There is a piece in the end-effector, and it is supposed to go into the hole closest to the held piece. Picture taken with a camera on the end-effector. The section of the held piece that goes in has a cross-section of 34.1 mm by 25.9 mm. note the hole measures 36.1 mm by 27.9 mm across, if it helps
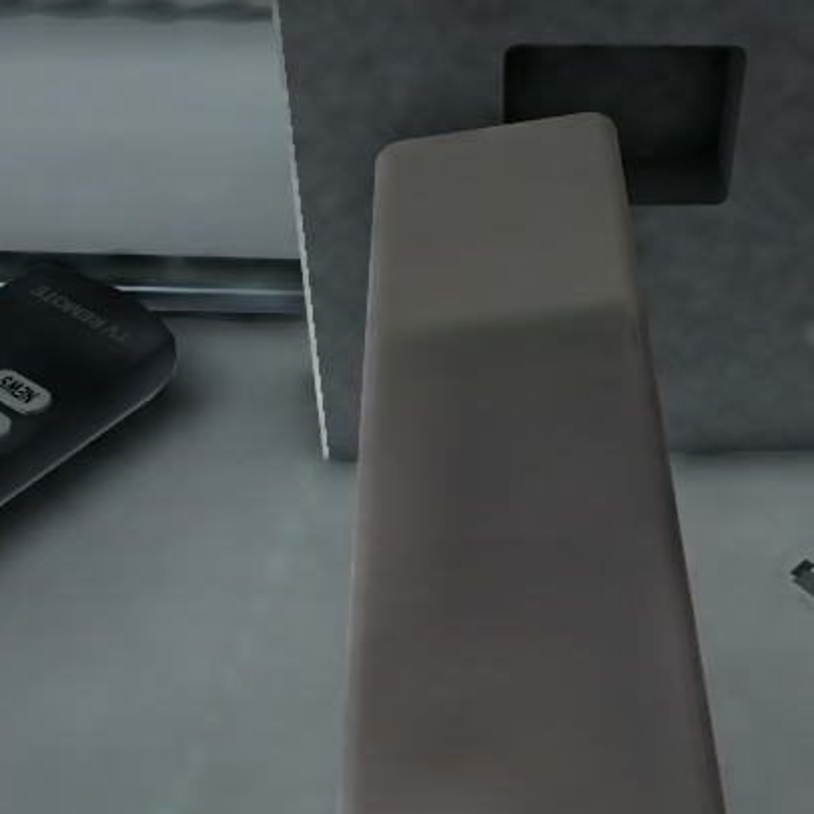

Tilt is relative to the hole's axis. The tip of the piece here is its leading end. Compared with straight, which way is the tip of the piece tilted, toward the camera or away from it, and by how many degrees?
Away from the camera, 2°
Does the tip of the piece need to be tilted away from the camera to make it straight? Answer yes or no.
no
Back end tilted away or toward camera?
toward
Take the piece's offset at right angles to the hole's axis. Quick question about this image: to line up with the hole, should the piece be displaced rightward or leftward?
It should be displaced rightward.
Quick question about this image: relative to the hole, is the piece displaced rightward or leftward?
It's displaced leftward.
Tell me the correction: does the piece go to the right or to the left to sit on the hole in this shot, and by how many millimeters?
To the right, 18 millimeters
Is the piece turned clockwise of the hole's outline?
No.
